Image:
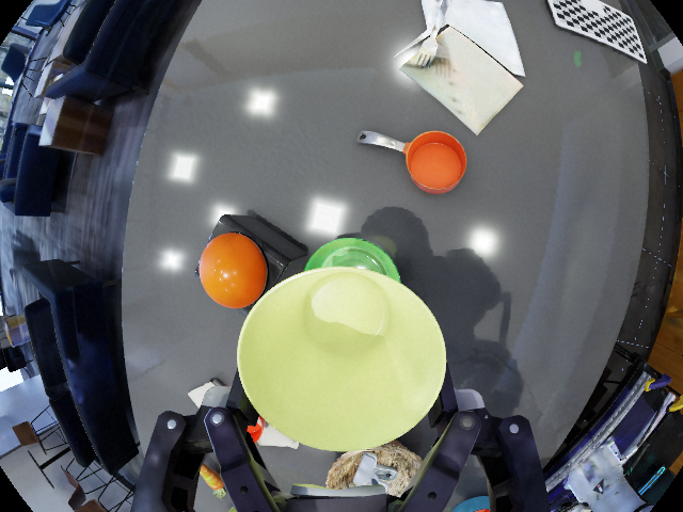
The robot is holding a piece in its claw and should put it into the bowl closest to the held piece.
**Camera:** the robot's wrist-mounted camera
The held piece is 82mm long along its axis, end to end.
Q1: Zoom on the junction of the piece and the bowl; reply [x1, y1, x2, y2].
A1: [240, 130, 530, 420]
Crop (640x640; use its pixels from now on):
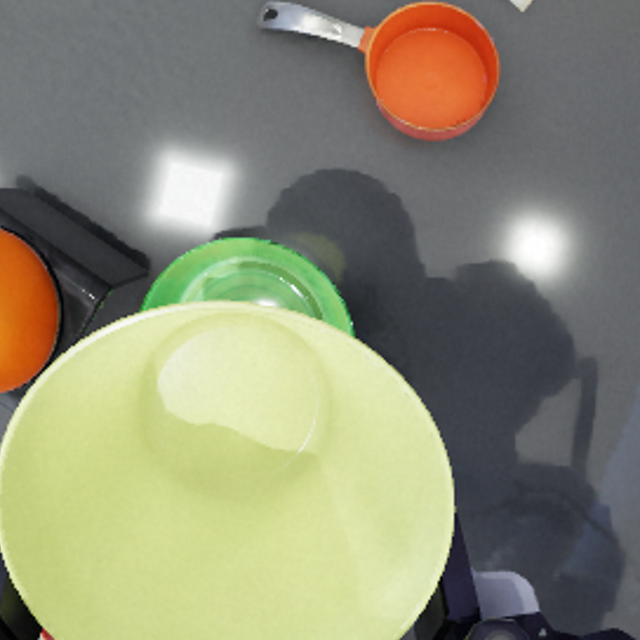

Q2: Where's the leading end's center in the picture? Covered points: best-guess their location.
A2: (234, 405)

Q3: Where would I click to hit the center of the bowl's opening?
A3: (243, 349)

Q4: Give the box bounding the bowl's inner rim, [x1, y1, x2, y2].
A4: [138, 239, 352, 450]

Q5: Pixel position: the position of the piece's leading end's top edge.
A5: (234, 315)

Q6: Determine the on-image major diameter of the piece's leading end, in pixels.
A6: 182 px

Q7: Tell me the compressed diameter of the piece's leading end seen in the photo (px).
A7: 173 px

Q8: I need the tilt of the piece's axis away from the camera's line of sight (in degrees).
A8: 16°

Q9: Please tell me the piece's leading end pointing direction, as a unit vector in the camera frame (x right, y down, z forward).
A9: [0.04, -0.06, 1.00]

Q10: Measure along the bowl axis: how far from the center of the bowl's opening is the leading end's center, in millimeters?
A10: Hard to tell from nearly end-on: about 122 to 156 mm. A side view would help.

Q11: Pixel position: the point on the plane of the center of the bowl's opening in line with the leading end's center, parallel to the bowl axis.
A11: (274, 322)

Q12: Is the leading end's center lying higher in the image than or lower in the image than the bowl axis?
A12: higher

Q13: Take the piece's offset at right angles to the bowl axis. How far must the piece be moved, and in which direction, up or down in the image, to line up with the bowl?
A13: 15 mm down

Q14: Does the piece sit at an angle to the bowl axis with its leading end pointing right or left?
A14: left

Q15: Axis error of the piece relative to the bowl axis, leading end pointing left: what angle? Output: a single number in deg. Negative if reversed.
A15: 7

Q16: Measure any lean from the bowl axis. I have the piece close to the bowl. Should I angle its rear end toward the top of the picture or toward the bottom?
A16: Bottom

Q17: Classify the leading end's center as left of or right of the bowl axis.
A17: right

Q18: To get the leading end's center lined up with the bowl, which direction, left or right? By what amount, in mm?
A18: left, 17 mm
